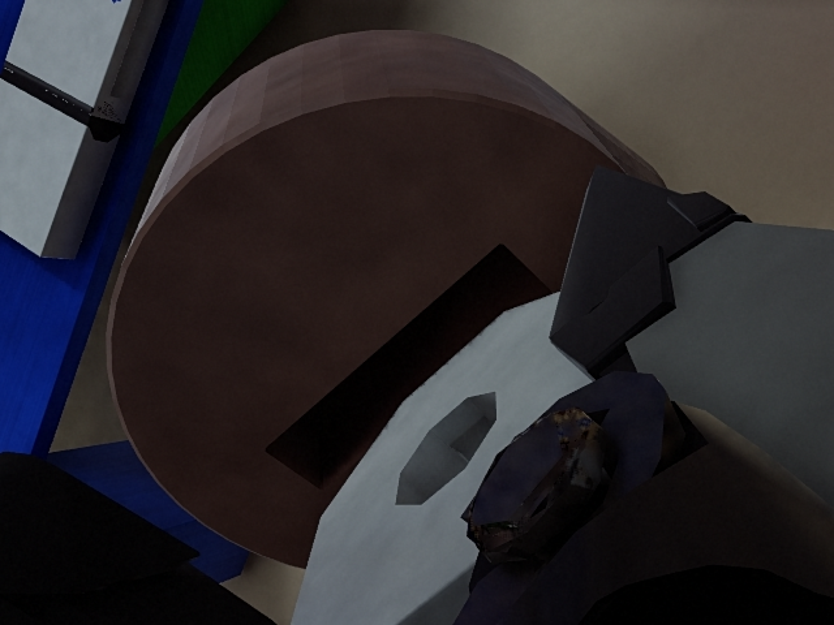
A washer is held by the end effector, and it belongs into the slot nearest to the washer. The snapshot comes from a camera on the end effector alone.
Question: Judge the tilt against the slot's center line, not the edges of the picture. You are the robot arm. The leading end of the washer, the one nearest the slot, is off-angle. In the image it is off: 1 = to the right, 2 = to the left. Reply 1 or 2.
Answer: 1
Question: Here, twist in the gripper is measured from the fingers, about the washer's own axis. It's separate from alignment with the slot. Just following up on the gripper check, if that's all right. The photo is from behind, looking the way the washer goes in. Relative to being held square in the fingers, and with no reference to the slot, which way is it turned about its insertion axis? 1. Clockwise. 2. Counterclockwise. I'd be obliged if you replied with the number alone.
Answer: 1
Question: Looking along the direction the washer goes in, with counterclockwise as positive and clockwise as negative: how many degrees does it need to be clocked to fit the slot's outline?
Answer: -2°
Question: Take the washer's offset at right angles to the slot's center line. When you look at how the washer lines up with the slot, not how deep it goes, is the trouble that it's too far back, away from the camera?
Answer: No
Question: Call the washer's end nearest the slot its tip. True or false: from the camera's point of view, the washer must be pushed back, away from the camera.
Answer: True
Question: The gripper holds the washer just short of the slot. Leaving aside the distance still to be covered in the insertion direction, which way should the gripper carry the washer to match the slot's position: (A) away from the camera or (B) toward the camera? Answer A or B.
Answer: A
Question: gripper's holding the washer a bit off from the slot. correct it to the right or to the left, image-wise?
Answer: to the left
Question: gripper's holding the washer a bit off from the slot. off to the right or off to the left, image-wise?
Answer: to the right
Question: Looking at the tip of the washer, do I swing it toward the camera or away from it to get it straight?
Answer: Toward
